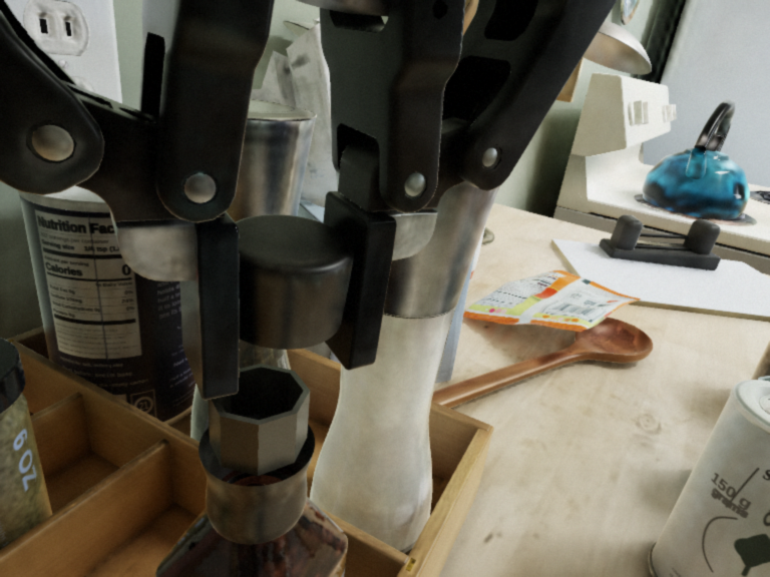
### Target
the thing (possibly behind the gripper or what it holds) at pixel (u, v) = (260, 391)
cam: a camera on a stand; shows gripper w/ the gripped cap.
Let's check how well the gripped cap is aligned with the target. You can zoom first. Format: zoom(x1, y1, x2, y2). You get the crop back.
zoom(120, 150, 420, 450)
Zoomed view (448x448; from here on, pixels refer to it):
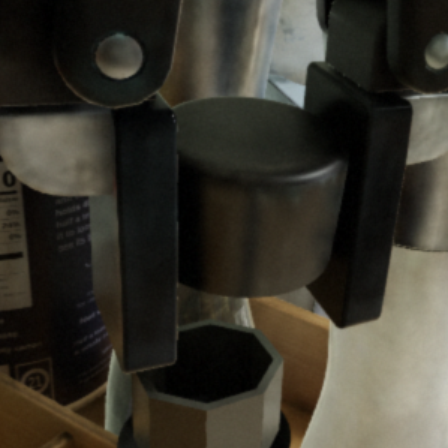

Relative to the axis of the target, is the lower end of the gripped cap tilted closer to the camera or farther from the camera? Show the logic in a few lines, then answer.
If it were straight, the gripped cap would be seen about 62° from end-on
It's seen about 57° from end-on
Its tail end leans 62 - 57 = 5° closer to the camera, so its lower end points farther from the camera
Answer: farther

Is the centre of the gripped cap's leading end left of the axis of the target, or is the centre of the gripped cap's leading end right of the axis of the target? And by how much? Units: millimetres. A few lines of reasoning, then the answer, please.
Lower end at [242, 243], target at [208, 360]
Gap along the axis ≈ 16.6 mm
Pushed straight on, it lands at [238, 335]
Its miss has a component of 29.5 px right
Scale that way ≈ 6.63 px/mm
Offset = 29.5 / 6.63 = 4.4 mm
Answer: 4.4 mm right

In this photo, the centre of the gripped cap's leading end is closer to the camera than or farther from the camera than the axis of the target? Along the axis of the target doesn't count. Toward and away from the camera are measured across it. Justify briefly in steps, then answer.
Lower end at [242, 243], target at [208, 360]
Gap along the axis ≈ 16.6 mm
Pushed straight on, it lands at [238, 335]
Its miss has a component of 24.9 px farther from the camera
Scale that way ≈ 3.88 px/mm
Offset = 24.9 / 3.88 = 6.4 mm
Answer: farther

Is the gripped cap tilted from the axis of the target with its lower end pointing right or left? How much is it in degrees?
2 deg left

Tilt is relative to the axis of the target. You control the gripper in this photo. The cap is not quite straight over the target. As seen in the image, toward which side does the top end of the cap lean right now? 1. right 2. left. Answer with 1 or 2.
1
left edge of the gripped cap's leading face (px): [148, 239]
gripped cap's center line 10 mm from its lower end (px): [247, 185]
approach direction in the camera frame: [-0.12, 0.90, 0.42]
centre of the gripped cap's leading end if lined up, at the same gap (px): [210, 264]
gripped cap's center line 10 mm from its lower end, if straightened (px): [244, 182]
